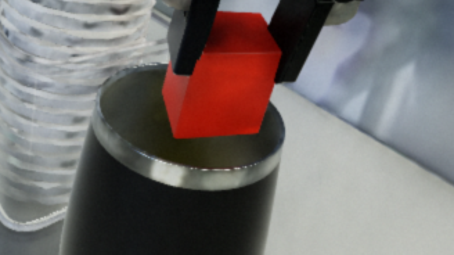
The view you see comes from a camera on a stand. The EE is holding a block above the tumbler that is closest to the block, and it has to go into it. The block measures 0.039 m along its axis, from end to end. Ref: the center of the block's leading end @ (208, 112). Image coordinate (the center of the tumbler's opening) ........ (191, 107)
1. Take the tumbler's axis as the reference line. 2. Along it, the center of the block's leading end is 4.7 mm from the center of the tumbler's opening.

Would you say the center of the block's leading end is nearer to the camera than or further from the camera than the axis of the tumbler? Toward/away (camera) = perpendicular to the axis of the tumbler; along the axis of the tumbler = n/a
Nearer
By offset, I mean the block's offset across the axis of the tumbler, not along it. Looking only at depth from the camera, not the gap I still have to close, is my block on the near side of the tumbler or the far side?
It's on the near side.
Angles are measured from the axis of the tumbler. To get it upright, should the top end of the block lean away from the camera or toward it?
away
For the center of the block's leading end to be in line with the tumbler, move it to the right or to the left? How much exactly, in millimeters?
Left, 7.1 mm
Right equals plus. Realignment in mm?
-7.1 mm
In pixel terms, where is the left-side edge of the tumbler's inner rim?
(104, 85)
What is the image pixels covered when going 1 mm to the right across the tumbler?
2.4
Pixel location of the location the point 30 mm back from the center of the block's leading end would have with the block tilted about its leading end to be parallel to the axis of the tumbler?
(224, 42)
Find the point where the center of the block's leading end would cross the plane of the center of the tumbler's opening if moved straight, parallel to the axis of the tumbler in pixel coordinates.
(205, 123)
